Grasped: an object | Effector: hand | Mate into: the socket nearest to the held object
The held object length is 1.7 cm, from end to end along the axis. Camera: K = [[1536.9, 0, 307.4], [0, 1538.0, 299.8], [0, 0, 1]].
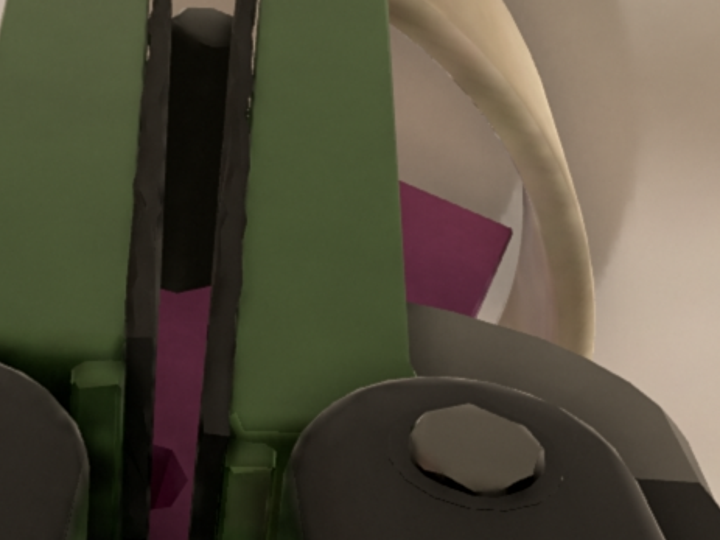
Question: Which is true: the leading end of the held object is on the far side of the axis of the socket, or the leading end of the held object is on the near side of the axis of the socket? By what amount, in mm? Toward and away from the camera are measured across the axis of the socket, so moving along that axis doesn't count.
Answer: Far side, 4 mm

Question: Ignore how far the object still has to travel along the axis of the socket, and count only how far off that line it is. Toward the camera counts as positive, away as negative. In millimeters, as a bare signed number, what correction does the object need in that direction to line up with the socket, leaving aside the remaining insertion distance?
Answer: 4

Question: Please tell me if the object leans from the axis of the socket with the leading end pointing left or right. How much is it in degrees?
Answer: Right, 6.1 degrees

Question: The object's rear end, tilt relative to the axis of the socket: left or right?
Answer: Left

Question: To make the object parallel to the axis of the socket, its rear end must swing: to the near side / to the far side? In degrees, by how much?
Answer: Near side, 0.1 degrees
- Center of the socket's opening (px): x=130, y=471
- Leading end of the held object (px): x=176, y=268
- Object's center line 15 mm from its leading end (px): x=207, y=49
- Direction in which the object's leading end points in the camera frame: [-0.17, 0.80, 0.58]
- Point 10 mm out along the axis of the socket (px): x=164, y=353

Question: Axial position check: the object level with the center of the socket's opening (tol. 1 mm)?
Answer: No
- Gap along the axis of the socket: 14 mm
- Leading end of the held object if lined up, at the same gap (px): x=177, y=307
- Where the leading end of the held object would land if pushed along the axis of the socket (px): x=131, y=429
